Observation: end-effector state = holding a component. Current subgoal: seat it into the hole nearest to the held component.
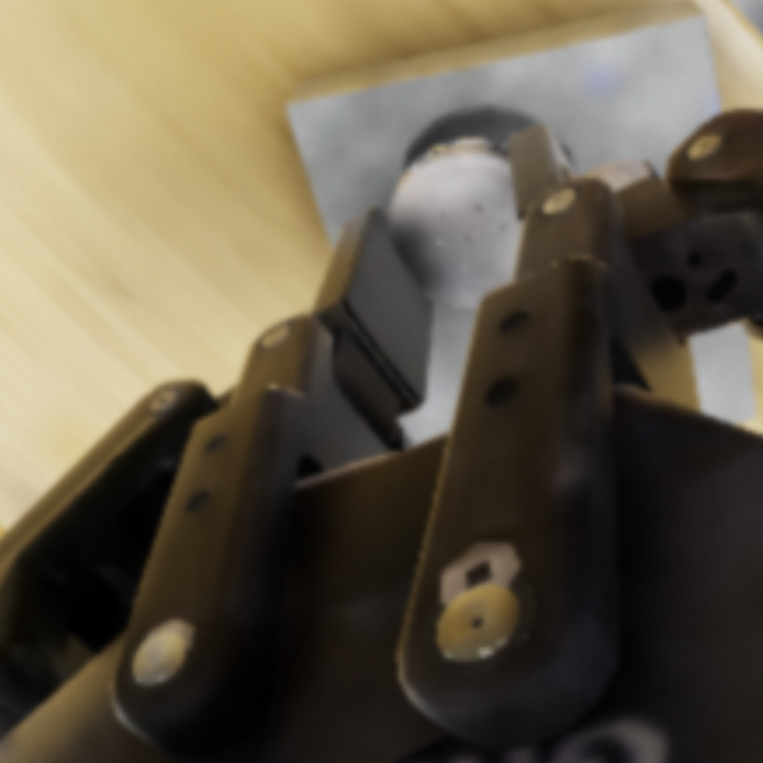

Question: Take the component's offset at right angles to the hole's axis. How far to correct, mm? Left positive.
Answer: -1.9 mm
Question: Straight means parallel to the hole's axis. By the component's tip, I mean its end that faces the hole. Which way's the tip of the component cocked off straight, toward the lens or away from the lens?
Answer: Away
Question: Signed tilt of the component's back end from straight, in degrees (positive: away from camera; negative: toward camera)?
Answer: -8°
